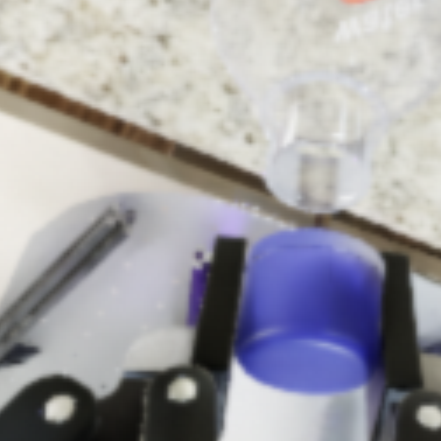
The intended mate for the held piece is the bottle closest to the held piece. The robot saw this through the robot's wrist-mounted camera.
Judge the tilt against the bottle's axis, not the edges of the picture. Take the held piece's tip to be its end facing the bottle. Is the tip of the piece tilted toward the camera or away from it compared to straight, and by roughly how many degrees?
Toward the camera, 5°
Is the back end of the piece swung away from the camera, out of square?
Yes
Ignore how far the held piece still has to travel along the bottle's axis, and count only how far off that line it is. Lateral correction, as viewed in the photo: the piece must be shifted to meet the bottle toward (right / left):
Left
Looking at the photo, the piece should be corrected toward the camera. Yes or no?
Yes
